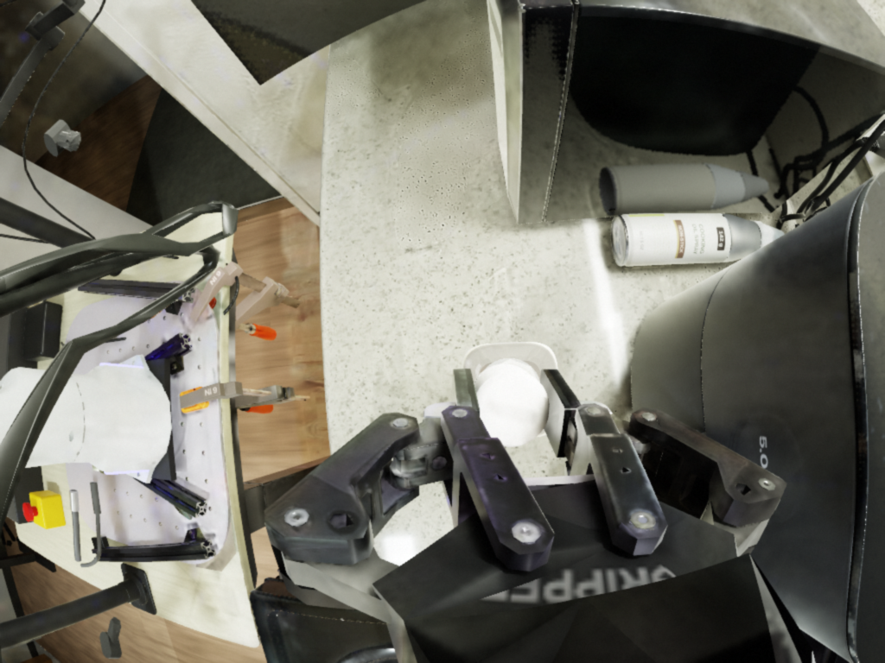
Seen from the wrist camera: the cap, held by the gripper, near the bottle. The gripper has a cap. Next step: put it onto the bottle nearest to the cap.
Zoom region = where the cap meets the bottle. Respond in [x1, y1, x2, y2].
[450, 340, 580, 470]
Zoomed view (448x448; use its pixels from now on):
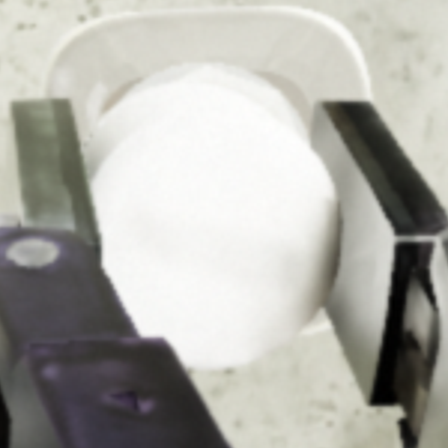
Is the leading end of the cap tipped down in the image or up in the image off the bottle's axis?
Up
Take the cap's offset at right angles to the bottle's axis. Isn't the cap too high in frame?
No
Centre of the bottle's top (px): (211, 166)
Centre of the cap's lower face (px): (186, 203)
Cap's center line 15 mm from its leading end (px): (204, 226)
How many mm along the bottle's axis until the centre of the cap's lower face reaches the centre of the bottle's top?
Can't tell exactly when looking along the axis: probably 0 to 12 mm. A look from the side would help.
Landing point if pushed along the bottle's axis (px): (186, 203)
